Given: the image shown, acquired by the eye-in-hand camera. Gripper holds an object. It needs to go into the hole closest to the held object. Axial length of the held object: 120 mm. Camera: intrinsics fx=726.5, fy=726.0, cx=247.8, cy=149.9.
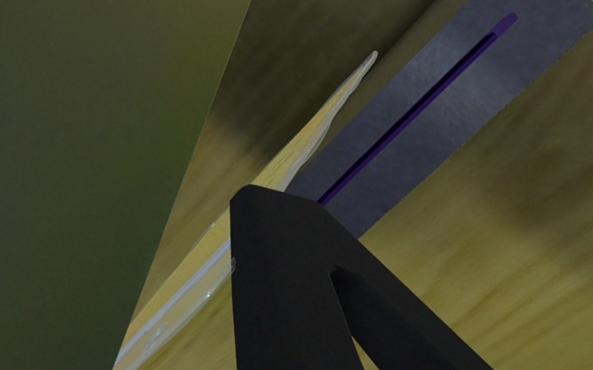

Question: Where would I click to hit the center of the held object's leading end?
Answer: (287, 146)

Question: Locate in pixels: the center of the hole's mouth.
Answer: (387, 137)

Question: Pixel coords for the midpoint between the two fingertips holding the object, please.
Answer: (125, 346)

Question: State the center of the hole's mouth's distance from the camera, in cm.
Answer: 19.9 cm

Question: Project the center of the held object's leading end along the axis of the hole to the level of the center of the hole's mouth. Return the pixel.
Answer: (292, 141)

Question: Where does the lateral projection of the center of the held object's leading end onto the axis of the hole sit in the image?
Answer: (384, 141)

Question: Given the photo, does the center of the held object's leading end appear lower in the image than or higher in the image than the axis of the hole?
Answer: lower

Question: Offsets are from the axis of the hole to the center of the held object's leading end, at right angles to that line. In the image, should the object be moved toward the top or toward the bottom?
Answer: Top

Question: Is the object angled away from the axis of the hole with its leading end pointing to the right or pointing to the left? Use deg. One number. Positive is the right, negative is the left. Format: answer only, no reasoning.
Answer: -4

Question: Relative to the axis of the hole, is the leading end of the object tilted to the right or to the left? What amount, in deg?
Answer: 4 deg left

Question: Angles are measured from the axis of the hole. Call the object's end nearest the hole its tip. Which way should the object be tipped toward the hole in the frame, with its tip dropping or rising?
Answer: dropping

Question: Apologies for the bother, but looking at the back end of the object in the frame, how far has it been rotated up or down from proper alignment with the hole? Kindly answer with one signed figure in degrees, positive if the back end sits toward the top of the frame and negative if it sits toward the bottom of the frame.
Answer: -4°
